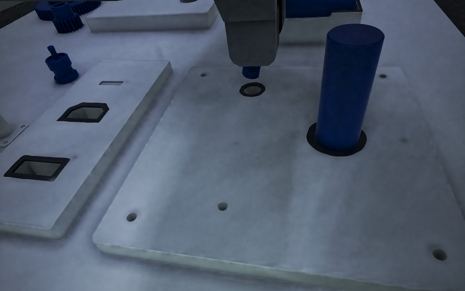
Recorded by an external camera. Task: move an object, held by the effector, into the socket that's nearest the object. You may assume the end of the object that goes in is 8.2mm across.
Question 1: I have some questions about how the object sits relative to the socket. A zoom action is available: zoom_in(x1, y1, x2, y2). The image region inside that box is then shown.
zoom_in(200, 30, 300, 130)
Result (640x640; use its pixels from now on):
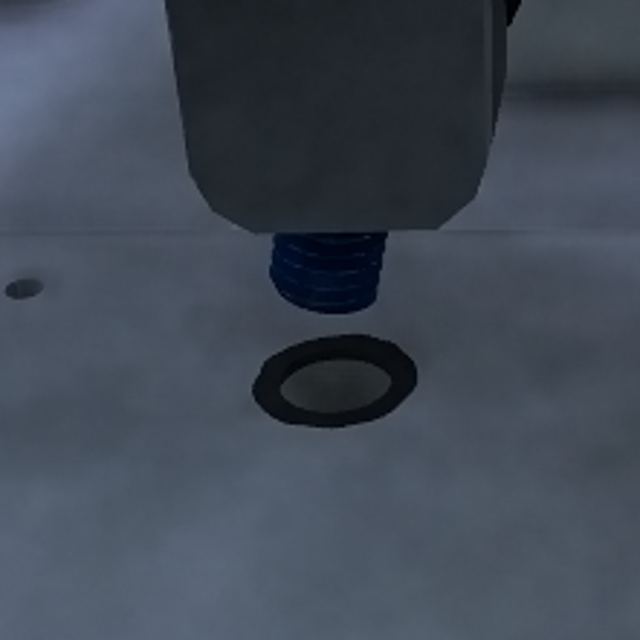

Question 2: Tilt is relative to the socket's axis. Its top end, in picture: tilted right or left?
right

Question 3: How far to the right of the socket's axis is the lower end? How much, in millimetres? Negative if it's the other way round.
0

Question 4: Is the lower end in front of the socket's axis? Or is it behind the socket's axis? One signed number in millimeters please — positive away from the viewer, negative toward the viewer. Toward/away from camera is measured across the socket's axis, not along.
0

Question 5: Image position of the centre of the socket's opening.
[335, 380]

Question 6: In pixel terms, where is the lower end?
[322, 285]

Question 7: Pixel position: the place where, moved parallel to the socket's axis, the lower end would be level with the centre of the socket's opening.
[329, 378]
